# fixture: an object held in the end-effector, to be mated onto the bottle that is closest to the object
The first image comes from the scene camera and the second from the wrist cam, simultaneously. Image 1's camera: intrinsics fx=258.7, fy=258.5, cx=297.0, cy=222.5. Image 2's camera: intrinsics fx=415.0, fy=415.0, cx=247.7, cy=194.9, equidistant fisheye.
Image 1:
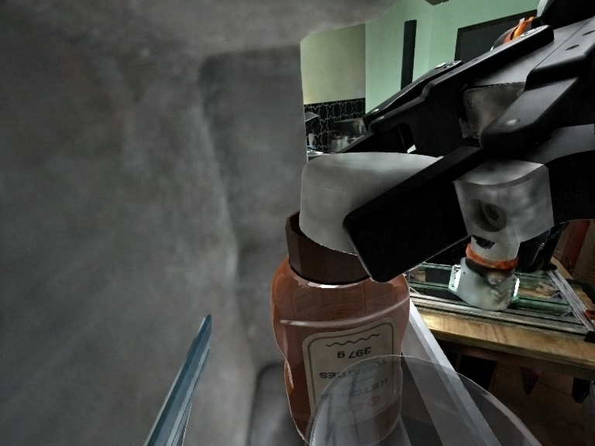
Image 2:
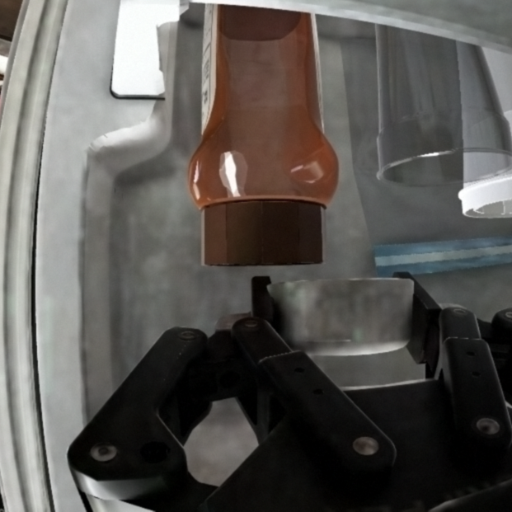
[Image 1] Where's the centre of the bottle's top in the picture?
(333, 218)

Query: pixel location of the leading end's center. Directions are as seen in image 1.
(370, 223)

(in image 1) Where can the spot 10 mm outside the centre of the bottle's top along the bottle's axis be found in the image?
(331, 199)

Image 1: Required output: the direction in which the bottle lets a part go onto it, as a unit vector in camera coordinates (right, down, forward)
[0.11, 0.91, 0.40]

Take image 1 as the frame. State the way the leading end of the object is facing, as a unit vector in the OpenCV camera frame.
[0.02, 0.93, 0.37]

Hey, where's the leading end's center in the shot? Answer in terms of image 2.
(340, 284)

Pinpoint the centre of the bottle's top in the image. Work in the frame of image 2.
(263, 265)

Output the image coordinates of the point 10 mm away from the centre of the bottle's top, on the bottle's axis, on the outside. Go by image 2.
(264, 291)

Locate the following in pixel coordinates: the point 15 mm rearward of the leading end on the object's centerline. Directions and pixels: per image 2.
(340, 324)

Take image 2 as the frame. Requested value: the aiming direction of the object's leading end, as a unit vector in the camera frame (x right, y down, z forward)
[0.01, -0.96, 0.27]

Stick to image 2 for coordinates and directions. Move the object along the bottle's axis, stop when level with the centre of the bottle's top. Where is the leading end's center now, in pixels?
(339, 262)

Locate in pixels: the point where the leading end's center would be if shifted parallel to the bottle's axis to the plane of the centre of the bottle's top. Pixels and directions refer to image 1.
(370, 241)

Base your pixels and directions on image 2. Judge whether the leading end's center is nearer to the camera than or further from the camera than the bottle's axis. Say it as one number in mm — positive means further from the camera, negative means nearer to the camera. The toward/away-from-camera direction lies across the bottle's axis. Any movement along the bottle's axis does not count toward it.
-3.1

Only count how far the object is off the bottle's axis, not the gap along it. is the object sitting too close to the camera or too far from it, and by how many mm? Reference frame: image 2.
too close to the camera, 3.1 mm

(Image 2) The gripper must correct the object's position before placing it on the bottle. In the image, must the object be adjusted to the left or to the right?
To the left

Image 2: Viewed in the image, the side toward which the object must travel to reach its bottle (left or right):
Left

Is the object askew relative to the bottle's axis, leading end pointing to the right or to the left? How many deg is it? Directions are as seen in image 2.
1° right

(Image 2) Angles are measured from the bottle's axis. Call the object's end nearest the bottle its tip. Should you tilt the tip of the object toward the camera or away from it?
toward

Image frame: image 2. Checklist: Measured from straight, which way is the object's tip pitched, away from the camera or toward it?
The tip is pitched 6° away from the camera.
